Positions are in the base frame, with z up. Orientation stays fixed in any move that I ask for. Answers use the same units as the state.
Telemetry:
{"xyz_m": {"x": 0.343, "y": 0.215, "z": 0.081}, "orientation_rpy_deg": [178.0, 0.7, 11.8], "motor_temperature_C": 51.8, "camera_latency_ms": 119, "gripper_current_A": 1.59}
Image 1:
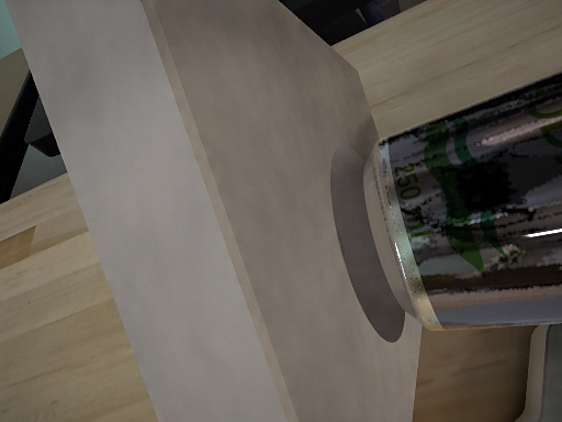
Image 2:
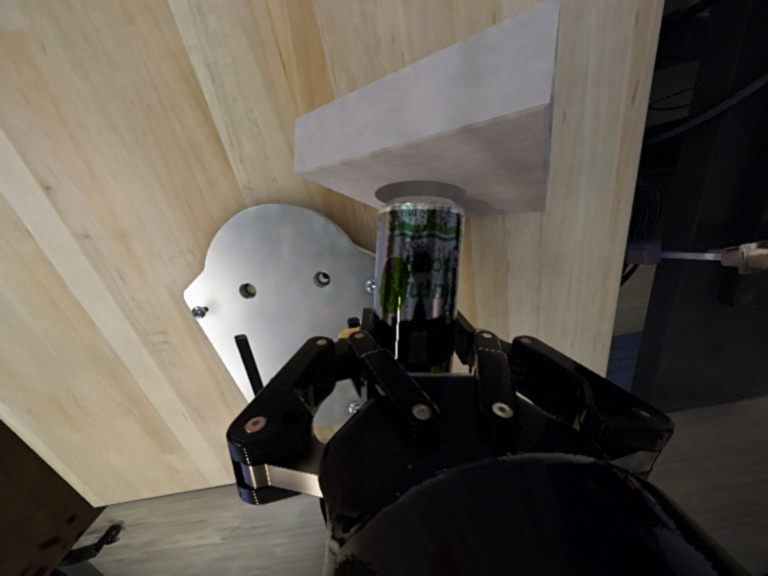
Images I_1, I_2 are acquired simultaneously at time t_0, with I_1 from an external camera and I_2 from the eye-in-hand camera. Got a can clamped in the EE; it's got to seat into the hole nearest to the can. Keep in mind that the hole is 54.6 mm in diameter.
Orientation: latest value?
[178.0, 0.7, 11.8]

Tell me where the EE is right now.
{"x": 0.343, "y": 0.215, "z": 0.081}
